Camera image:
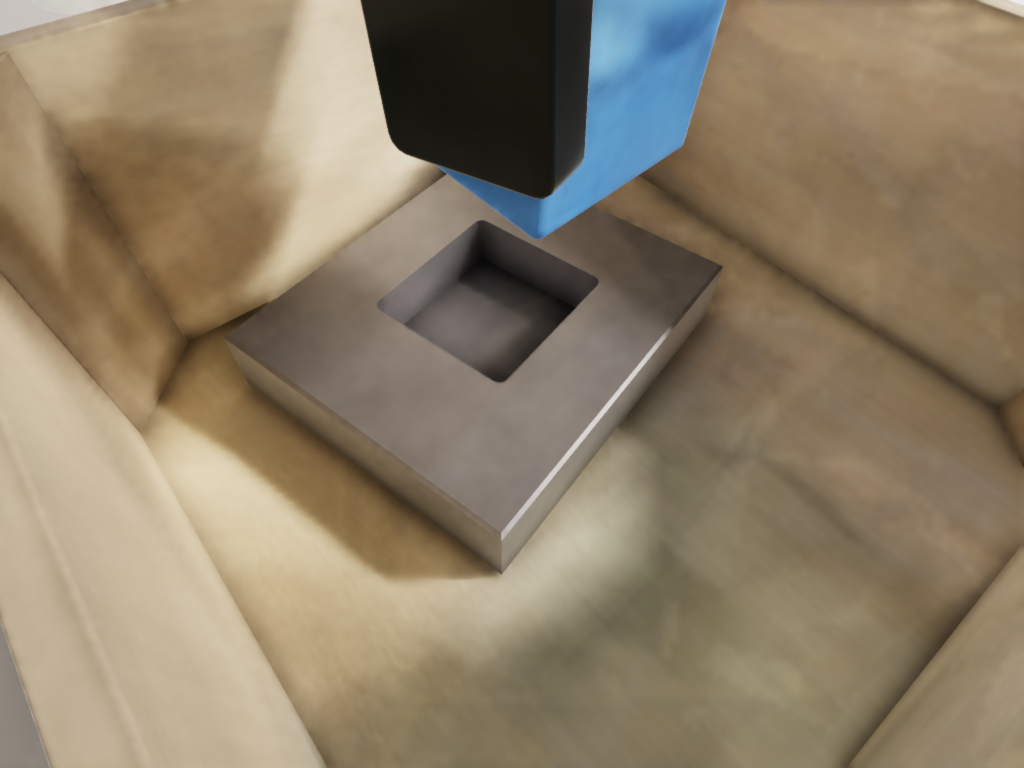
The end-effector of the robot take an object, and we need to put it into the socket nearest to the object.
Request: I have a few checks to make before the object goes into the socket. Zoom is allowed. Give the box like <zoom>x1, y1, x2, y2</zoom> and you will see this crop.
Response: <zoom>280, 20, 750, 490</zoom>
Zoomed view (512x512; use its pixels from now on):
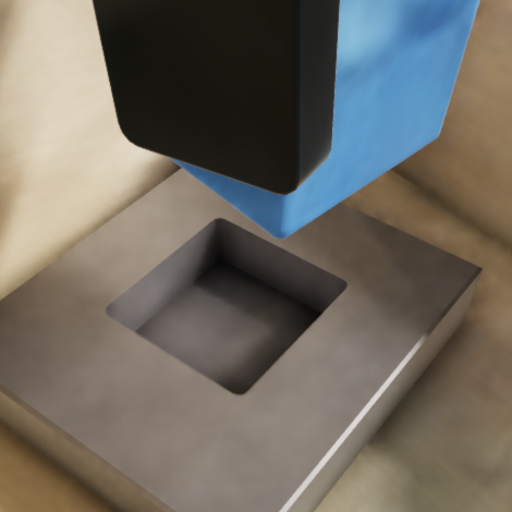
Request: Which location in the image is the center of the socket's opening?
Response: x=228, y=297
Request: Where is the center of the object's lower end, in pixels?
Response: x=285, y=136
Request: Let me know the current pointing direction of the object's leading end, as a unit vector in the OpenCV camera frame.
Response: [-0.03, 0.55, 0.83]
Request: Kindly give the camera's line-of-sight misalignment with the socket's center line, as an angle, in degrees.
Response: 45°
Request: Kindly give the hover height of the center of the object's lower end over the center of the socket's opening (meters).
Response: 0.031 m
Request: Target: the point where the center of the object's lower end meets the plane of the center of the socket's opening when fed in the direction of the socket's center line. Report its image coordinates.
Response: x=275, y=304
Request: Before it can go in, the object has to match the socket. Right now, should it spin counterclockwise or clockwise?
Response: counterclockwise
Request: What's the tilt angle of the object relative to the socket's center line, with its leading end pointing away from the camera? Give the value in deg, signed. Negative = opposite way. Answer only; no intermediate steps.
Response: 3
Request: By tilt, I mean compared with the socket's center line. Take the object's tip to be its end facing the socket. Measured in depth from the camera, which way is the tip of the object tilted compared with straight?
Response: Away from the camera
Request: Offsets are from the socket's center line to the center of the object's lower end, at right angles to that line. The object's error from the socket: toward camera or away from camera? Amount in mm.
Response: Toward camera, 2 mm.
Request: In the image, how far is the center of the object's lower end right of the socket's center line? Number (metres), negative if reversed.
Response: 0.008
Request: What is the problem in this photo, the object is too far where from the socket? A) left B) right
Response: B
